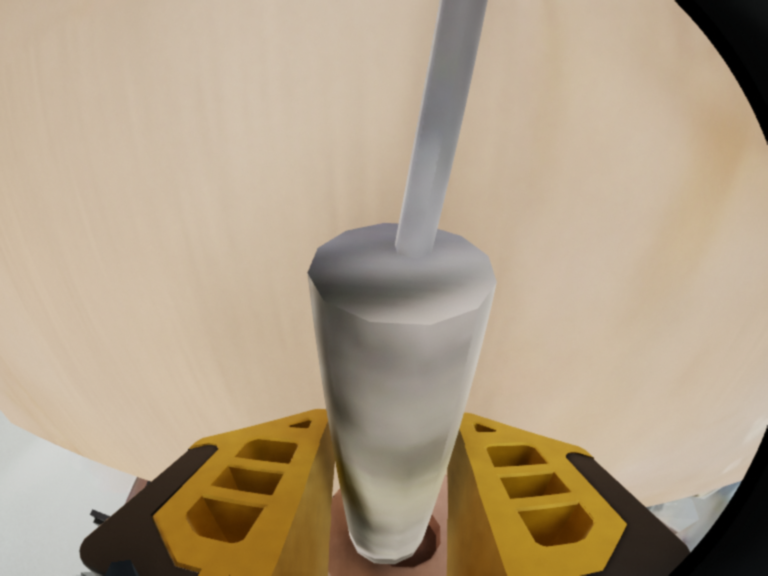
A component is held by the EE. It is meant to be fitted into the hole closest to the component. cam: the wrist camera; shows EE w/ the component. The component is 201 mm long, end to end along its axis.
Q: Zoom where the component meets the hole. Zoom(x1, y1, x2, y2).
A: zoom(240, 306, 510, 576)
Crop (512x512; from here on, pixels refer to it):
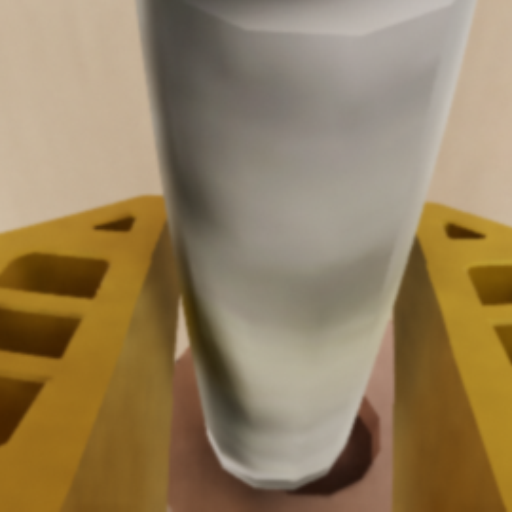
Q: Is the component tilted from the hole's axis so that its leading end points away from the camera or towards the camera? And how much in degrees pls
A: 1° away
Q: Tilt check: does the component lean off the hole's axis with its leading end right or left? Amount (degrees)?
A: 1° left
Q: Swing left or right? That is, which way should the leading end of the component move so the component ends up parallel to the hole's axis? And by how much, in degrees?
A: 1° right
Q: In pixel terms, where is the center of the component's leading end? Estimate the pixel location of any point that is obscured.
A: [277, 427]
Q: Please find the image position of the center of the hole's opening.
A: [311, 432]
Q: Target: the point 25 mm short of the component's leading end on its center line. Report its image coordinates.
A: [283, 383]
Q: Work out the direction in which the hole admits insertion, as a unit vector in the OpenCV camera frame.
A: [-0.02, 0.82, 0.57]
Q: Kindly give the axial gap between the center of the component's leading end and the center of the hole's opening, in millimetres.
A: 2.2
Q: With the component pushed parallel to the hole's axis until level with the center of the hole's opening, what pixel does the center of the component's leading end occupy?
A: [277, 431]
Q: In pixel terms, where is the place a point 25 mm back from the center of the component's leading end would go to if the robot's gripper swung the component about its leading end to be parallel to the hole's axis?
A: [281, 380]
